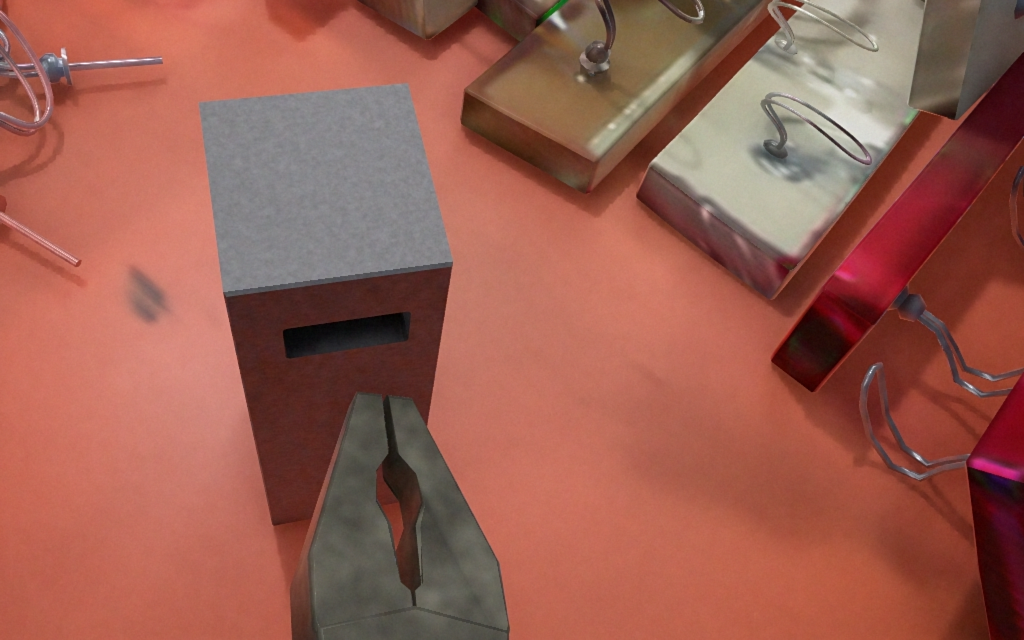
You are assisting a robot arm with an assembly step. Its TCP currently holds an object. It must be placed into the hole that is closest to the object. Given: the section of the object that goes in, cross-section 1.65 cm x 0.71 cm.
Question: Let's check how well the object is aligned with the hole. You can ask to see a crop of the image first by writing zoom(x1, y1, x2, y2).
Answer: zoom(90, 140, 590, 640)
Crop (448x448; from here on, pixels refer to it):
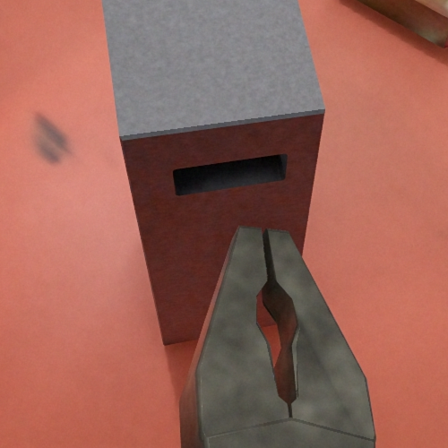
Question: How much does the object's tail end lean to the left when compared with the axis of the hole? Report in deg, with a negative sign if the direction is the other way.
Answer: 5
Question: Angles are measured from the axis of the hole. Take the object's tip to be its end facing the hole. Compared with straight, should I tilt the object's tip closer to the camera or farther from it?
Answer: Closer to the camera.
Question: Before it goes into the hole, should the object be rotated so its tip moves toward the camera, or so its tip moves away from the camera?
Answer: It should be rotated so its tip moves toward the camera.
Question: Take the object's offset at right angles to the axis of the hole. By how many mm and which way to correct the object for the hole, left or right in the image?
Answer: 2.7 mm left
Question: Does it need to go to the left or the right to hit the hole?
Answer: left
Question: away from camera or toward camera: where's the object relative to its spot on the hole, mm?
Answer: toward camera, 1.6 mm
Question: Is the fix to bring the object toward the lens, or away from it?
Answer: Away from the lens, 1.6 mm.
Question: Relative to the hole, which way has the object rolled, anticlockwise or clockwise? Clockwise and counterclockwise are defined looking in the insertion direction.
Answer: Clockwise
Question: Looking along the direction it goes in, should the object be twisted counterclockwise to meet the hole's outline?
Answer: Yes.
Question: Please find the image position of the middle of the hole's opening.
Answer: (231, 175)
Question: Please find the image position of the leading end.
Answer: (259, 235)
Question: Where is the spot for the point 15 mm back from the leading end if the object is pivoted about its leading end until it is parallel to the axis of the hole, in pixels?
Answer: (277, 323)
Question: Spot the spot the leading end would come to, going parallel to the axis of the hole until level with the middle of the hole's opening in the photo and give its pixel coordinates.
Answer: (246, 167)
